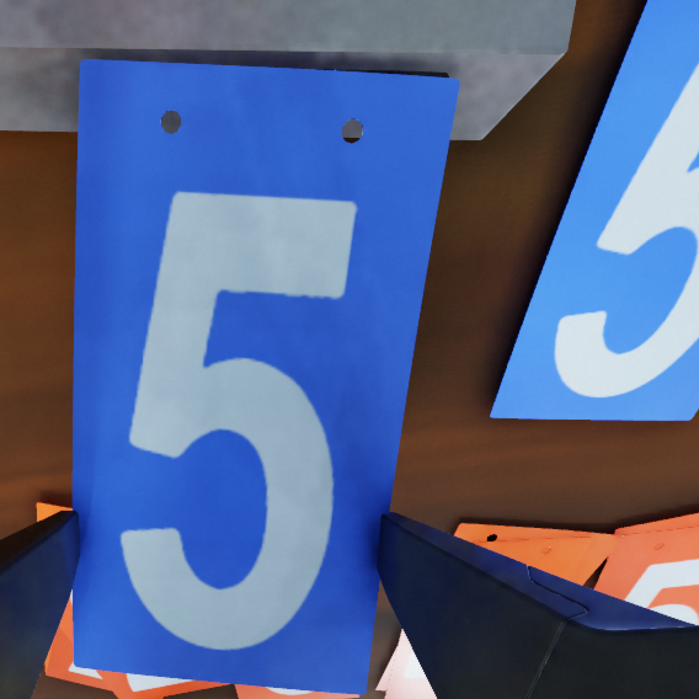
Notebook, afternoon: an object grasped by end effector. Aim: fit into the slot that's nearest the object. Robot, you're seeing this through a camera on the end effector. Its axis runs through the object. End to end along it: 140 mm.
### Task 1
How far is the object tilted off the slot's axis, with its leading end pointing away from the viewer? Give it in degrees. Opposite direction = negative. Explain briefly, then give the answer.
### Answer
If it were straight, the object would be seen about 55° from end-on
It's seen about 55° from end-on
Its tail end leans 55 - 55 = 0°
Answer: 0

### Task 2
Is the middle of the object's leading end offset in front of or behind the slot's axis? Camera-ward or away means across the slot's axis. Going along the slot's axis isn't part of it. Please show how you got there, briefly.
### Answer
Leading end at [266, 63], slot at [263, 72]
Gap along the axis ≈ 2.3 mm
Pushed straight in, it lands at [267, 49]
Its miss has a component of 22.6 px toward the viewer
Scale that way ≈ 3.93 px/mm
Offset = 22.6 / 3.93 = 5.8 mm
Answer: in front
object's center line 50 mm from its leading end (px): [246, 321]
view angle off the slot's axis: 55°
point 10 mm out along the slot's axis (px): [260, 125]
